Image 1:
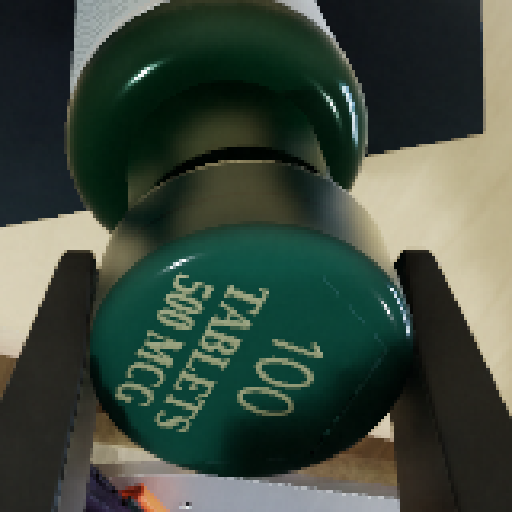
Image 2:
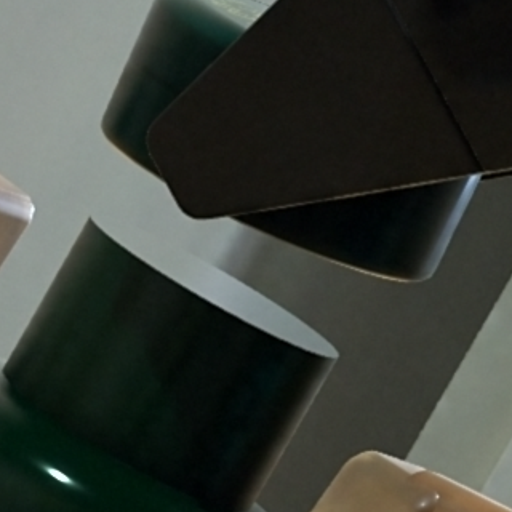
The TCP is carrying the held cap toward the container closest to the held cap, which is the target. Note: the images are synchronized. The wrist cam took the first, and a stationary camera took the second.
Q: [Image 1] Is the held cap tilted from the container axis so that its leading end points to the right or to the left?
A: right
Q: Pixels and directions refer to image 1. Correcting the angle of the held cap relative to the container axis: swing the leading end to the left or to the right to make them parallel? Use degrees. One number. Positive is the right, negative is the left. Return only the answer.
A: -3.6
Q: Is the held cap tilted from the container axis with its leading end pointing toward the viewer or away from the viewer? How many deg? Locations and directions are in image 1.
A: 4.9° away
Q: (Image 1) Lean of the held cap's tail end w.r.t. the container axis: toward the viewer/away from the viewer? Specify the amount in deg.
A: 4.9° toward
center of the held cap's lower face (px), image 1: (245, 287)
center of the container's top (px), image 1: (238, 238)
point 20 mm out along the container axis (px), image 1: (257, 332)
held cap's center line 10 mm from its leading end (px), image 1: (249, 333)
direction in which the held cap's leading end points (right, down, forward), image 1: [0.03, -0.53, 0.85]
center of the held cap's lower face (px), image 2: (264, 203)
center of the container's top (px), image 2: (214, 285)
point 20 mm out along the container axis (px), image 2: (306, 125)
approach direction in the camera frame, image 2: [-0.50, 0.86, 0.11]
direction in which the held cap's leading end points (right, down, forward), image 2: [-0.42, 0.89, 0.17]
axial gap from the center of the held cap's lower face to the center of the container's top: 10 mm
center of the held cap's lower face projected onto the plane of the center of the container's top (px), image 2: (216, 286)
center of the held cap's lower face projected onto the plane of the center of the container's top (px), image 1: (236, 240)
